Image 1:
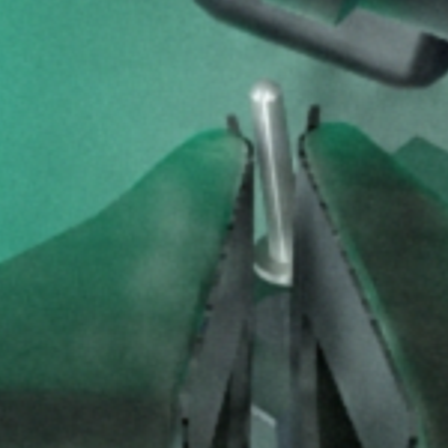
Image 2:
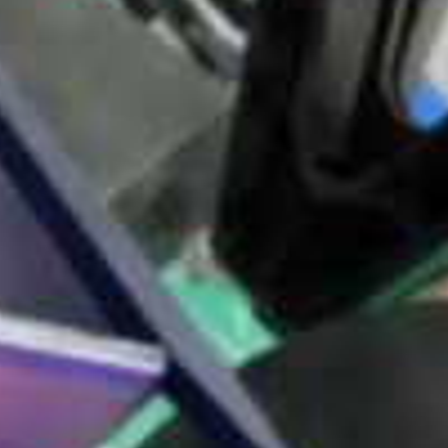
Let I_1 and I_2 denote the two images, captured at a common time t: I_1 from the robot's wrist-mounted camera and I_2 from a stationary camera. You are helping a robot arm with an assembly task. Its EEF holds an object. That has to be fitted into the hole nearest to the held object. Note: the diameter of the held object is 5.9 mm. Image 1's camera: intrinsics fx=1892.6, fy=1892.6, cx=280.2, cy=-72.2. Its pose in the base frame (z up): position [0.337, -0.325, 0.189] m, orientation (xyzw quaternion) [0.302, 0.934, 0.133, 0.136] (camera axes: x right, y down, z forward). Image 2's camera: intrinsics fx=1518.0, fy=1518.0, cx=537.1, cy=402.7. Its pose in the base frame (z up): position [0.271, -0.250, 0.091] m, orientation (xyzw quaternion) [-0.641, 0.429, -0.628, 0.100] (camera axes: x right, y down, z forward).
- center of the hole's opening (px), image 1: (290, 318)
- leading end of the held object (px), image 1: (290, 270)
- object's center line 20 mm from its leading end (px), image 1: (263, 78)
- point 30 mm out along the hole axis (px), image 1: (271, 18)
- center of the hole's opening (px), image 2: (171, 205)
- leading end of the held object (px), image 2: (191, 244)
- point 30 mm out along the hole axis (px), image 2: (419, 404)
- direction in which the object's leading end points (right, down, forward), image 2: [-0.80, -0.57, 0.19]
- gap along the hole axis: 3.8 mm
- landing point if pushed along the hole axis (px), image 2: (162, 220)
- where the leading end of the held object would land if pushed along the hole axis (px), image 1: (292, 305)
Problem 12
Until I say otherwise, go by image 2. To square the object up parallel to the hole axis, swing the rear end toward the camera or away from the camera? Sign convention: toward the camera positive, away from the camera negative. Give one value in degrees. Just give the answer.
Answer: 2.7
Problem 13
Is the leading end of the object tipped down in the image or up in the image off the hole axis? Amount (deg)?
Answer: down, 2.5°
